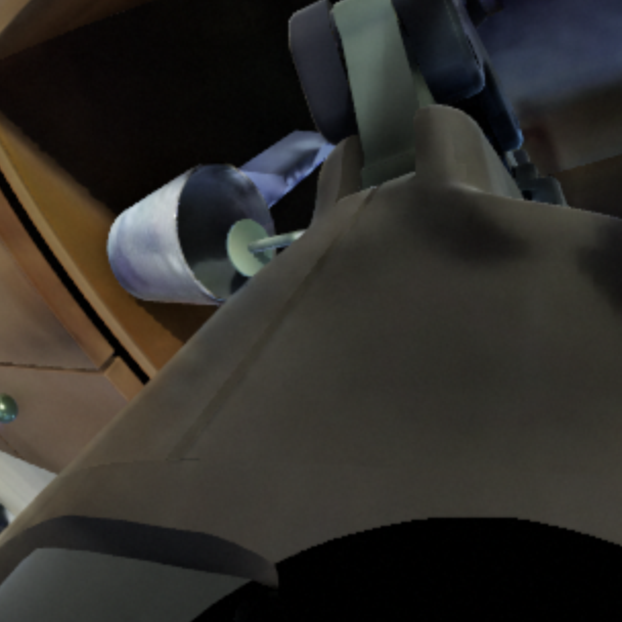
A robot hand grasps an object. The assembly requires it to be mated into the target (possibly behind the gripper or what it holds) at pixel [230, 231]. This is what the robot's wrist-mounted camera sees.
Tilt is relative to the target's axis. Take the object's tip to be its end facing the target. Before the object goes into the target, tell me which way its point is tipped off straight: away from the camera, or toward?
Away
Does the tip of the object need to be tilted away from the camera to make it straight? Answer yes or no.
no
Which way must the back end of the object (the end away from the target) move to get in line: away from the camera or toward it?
Away from the camera
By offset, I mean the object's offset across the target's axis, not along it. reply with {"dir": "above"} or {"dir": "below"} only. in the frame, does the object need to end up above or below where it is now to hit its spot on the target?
{"dir": "above"}
